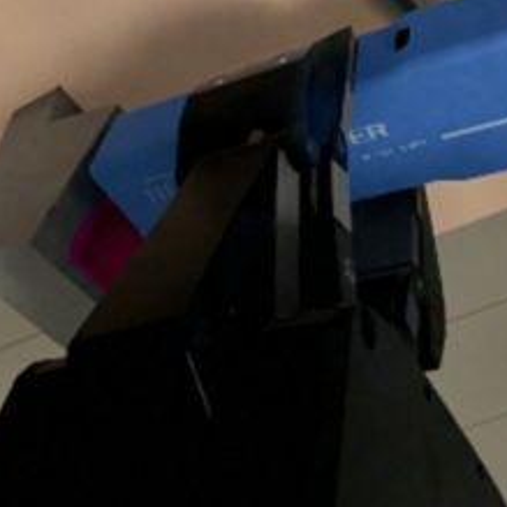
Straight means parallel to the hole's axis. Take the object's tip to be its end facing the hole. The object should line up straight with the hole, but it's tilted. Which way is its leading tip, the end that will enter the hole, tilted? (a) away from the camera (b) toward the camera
b
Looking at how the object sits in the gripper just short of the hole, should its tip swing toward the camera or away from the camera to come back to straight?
Its tip should swing 8° away from the camera.
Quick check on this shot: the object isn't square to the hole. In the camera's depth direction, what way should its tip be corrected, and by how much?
Away from the camera, 8°
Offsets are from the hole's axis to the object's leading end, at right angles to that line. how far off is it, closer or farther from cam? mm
closer, 3 mm
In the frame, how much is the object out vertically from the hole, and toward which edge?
21 mm, toward the top edge
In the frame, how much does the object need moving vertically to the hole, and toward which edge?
21 mm, toward the bottom edge
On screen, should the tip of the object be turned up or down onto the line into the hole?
up
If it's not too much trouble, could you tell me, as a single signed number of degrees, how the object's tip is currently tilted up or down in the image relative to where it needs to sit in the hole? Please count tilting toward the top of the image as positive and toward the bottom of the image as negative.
-4°
